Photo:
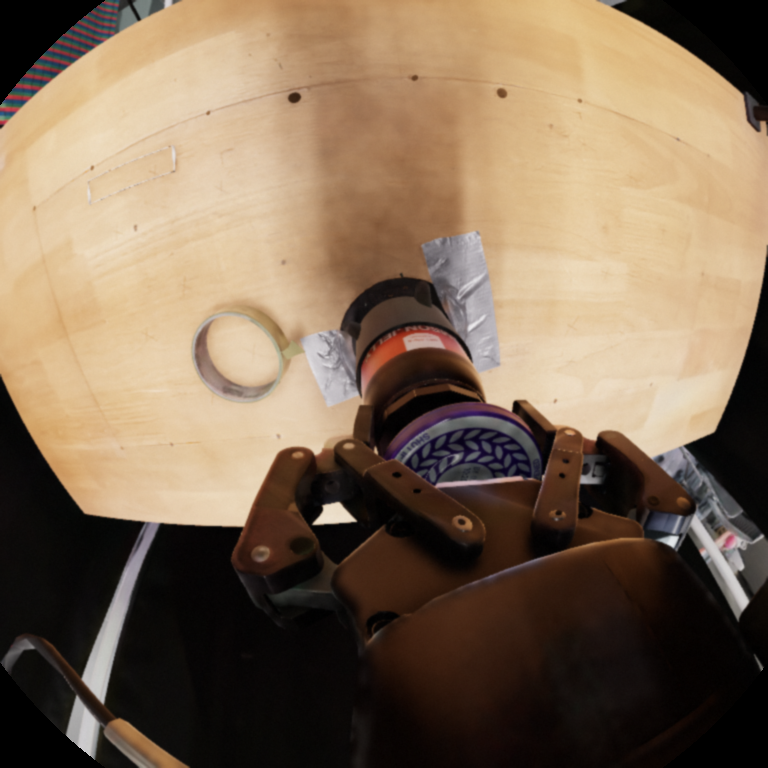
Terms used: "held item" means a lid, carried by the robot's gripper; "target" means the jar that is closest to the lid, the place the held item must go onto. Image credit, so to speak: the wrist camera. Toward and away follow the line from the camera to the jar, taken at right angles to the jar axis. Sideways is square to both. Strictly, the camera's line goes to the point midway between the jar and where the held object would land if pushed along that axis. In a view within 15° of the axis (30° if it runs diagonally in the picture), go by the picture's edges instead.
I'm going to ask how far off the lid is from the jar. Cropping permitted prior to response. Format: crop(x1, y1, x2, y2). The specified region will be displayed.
crop(280, 310, 580, 610)
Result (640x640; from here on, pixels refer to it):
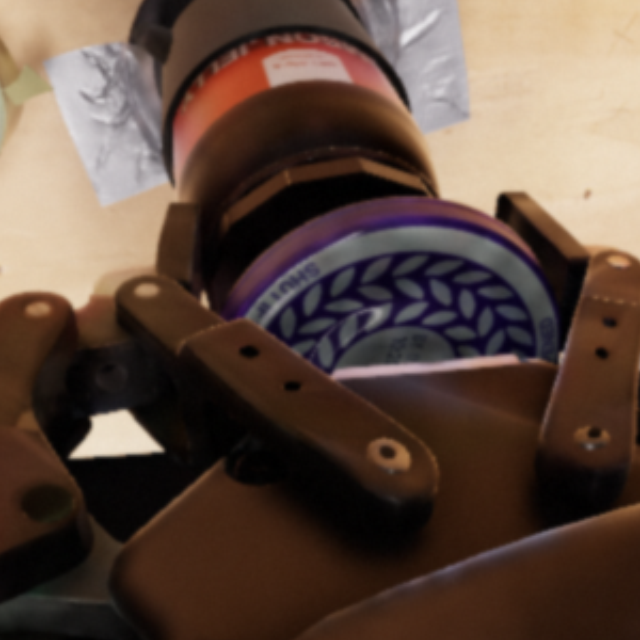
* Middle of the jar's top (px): (335, 285)
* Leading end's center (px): (387, 359)
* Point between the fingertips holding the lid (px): (344, 221)
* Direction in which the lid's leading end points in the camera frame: [0.00, -0.33, 0.95]
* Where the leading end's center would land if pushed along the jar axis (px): (351, 258)
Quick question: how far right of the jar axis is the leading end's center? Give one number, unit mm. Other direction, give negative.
5.3
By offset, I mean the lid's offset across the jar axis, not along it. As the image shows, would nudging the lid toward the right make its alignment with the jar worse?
Yes
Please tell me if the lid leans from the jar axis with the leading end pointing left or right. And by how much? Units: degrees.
0 deg
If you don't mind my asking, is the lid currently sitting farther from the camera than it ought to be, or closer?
closer
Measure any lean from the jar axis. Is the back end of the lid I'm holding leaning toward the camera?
Yes.
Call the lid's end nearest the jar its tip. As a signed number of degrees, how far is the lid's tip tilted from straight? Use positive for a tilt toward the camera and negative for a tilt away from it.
-11°
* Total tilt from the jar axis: 11 deg
